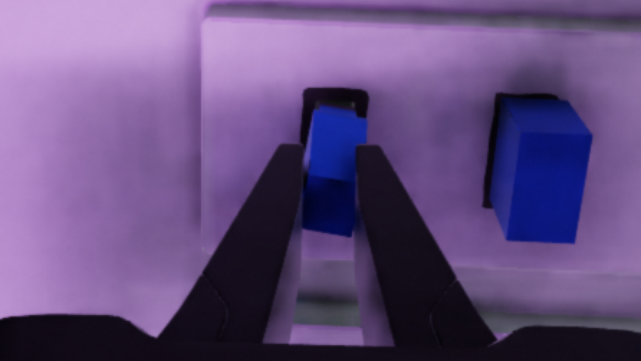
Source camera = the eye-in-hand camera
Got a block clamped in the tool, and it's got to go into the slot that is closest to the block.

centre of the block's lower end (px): (328, 150)
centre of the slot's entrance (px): (332, 148)
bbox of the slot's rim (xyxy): [310, 99, 355, 195]
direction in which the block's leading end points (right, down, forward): [0.03, -0.33, 0.94]
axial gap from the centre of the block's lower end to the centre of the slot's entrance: 1.7 mm
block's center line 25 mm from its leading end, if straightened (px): (329, 213)
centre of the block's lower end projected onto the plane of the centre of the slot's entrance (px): (328, 146)
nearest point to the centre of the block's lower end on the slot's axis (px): (332, 152)
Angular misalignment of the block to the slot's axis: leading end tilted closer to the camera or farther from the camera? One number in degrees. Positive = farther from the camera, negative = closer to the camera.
4
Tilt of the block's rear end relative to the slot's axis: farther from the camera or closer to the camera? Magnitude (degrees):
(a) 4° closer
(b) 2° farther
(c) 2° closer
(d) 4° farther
a
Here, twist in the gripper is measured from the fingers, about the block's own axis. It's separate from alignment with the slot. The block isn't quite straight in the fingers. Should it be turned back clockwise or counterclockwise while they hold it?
It should be turned back counterclockwise, 10 degrees.
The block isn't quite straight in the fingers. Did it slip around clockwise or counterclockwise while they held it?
It slipped around clockwise, 10 degrees.
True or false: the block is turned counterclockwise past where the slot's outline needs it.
False
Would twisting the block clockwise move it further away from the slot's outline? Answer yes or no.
Yes
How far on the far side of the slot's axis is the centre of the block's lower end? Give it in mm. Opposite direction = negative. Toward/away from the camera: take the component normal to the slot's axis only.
-0.4
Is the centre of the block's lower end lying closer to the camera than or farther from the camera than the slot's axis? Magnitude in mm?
closer, 0.4 mm
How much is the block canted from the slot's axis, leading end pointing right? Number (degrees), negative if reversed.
0
